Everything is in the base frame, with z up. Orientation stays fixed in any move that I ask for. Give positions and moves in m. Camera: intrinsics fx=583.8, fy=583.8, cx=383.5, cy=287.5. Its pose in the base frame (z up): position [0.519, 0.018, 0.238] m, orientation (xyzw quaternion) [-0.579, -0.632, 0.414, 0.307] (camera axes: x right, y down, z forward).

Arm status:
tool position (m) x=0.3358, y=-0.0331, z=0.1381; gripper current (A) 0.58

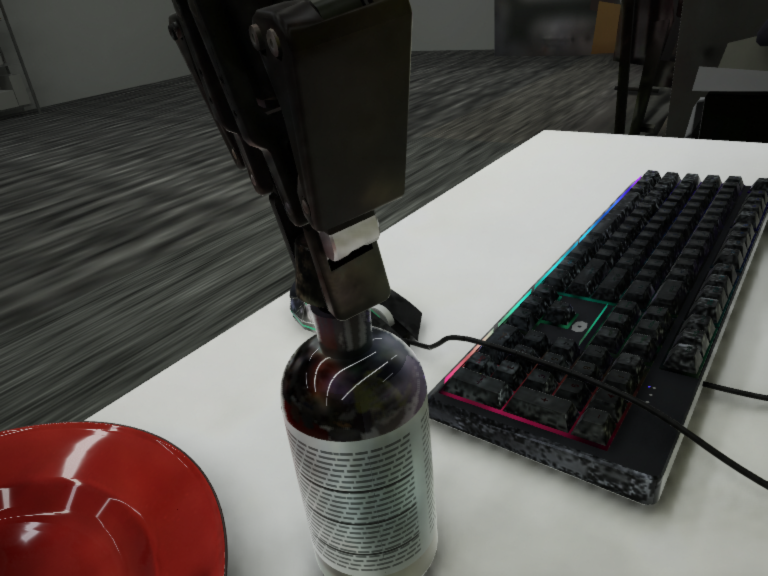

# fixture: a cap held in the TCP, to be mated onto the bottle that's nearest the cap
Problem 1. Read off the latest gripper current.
0.58 A
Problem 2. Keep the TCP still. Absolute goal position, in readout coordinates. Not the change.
x=0.3358, y=-0.0331, z=0.1381
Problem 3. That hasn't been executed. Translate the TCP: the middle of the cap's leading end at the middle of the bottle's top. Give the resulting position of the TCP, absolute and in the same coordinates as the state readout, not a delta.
x=0.3338, y=-0.0315, z=0.1326
